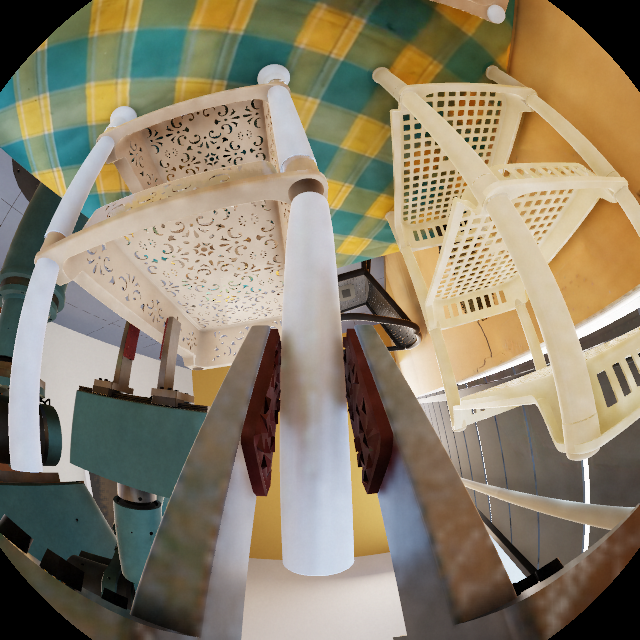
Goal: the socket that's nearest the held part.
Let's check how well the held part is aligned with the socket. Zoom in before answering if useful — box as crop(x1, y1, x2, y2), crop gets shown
crop(140, 70, 390, 320)
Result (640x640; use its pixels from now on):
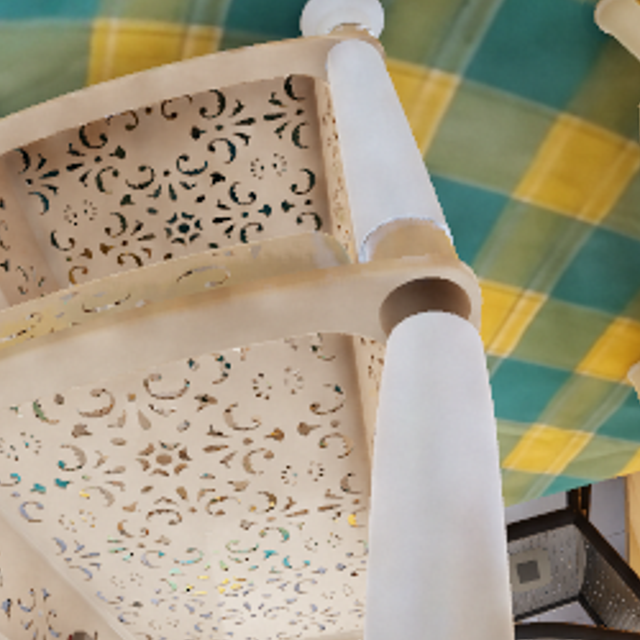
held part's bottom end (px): [434, 347]
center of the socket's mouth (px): [425, 312]
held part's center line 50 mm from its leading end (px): [438, 626]
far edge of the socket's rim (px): [432, 344]
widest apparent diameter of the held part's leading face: 96 px
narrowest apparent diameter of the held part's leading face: 72 px
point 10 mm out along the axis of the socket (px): [434, 350]
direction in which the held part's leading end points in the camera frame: [-0.03, -0.89, 0.45]
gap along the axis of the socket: 13.2 mm
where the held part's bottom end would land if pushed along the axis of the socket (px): [422, 296]
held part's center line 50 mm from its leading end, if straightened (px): [502, 635]
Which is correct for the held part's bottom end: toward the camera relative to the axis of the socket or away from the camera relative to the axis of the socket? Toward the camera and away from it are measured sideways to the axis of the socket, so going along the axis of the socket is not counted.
toward
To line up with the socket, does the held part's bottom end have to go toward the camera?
no
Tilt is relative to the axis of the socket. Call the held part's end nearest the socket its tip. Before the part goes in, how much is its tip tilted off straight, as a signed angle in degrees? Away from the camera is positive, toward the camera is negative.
+6.1°
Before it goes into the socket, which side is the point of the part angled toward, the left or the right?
It's angled toward the right.
